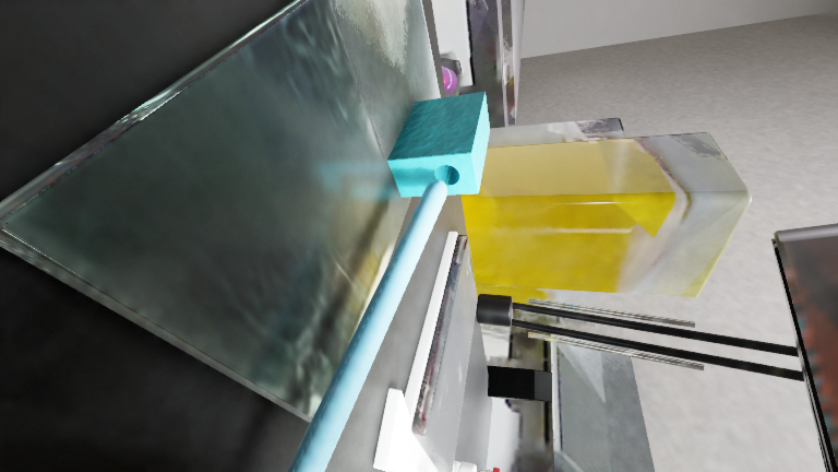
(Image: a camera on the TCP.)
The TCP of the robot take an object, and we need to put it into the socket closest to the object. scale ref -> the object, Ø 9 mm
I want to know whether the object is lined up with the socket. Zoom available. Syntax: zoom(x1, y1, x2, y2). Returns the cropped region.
zoom(380, 150, 490, 260)
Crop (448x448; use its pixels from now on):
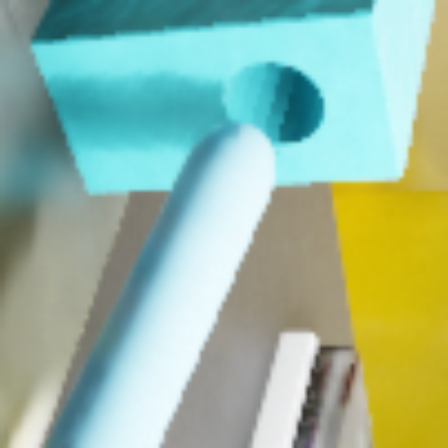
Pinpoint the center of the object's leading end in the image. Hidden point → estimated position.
[240, 147]
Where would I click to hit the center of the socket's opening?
[274, 104]
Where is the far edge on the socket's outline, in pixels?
[262, 142]
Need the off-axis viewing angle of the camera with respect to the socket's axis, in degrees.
40
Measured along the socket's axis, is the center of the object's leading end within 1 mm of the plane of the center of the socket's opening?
No
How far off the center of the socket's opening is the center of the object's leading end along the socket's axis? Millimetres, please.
6.6 mm
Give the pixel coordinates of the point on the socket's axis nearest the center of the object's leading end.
[262, 145]
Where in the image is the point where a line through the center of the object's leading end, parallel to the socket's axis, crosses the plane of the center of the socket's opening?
[253, 106]
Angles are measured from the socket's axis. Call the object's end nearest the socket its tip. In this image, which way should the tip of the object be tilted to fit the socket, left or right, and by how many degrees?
Left, 6 degrees
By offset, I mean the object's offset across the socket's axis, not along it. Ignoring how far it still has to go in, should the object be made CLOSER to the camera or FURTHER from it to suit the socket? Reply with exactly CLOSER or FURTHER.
CLOSER
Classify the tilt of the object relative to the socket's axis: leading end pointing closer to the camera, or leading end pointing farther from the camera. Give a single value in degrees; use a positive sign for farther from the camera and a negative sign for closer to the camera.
-3
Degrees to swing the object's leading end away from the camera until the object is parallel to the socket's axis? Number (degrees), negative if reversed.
+3
